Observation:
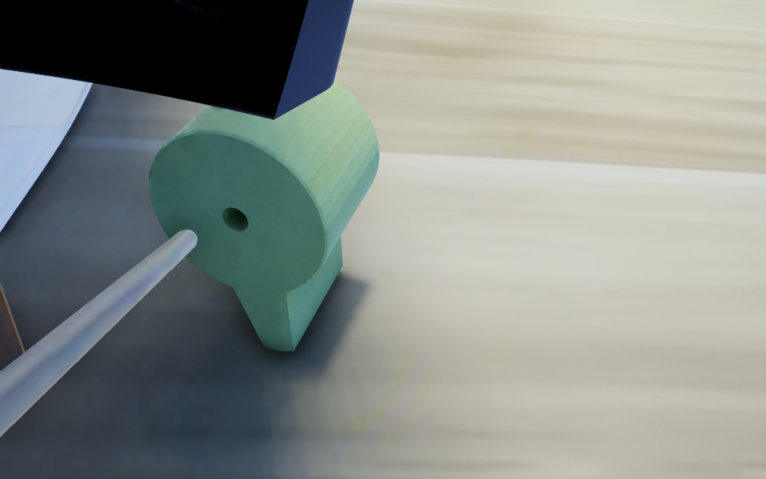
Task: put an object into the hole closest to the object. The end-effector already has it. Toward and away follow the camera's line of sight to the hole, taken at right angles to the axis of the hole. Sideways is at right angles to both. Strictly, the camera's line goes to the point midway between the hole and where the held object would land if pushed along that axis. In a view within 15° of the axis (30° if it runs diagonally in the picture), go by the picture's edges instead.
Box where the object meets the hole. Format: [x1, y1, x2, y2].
[60, 100, 330, 370]
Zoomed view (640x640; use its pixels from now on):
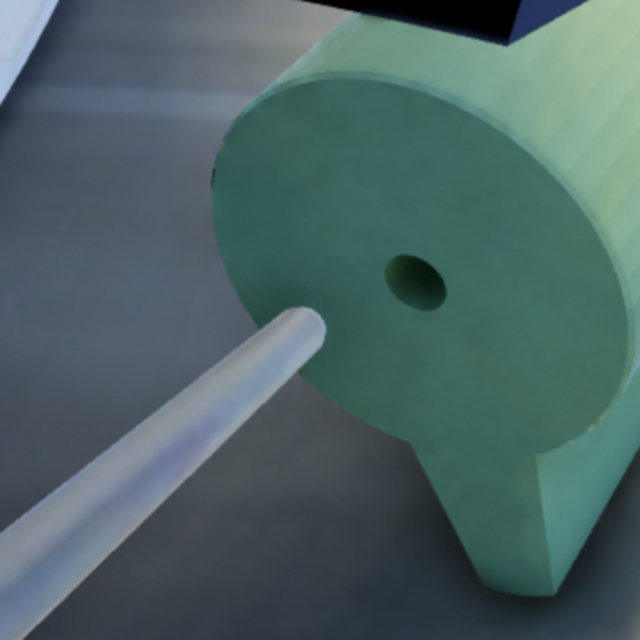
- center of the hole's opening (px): [415, 283]
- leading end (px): [311, 321]
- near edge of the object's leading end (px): [323, 307]
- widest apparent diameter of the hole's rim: 69 px
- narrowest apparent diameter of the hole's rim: 47 px
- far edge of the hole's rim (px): [400, 300]
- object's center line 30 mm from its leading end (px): [77, 527]
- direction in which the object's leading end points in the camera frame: [0.27, -0.45, 0.85]
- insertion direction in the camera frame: [0.31, -0.59, 0.75]

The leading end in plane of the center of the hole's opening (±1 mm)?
no
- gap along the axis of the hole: 18.0 mm
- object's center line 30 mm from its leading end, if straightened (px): [79, 585]
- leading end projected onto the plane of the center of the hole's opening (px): [416, 202]
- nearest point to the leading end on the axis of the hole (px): [314, 405]

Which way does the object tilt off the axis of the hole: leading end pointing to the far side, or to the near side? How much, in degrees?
far side, 9 degrees

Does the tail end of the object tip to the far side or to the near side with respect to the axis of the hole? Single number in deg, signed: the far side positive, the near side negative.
-9

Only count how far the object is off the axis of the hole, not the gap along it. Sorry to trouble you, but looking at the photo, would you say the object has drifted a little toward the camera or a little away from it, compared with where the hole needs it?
toward

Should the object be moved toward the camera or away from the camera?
away from the camera
